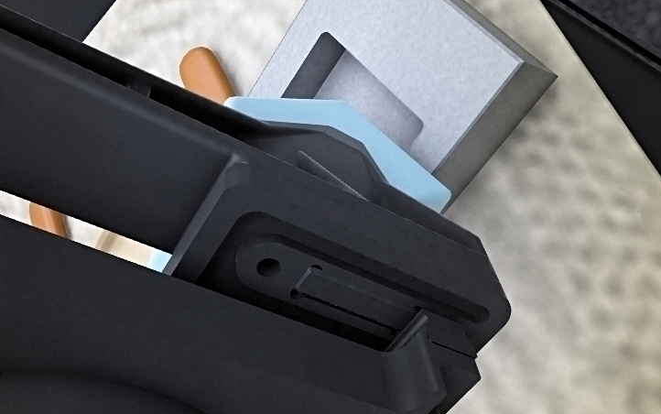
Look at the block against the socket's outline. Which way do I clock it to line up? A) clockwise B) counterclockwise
A
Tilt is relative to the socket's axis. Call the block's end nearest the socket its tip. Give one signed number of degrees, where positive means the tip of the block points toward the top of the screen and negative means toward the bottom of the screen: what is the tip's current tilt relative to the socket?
4
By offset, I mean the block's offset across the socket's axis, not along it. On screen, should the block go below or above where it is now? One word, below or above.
above
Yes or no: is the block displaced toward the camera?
Yes
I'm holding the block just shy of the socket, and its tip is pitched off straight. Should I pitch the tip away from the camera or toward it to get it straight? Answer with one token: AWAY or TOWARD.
TOWARD
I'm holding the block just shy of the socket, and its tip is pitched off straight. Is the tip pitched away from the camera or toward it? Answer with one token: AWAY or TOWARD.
AWAY
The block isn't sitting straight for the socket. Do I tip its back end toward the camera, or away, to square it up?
Away
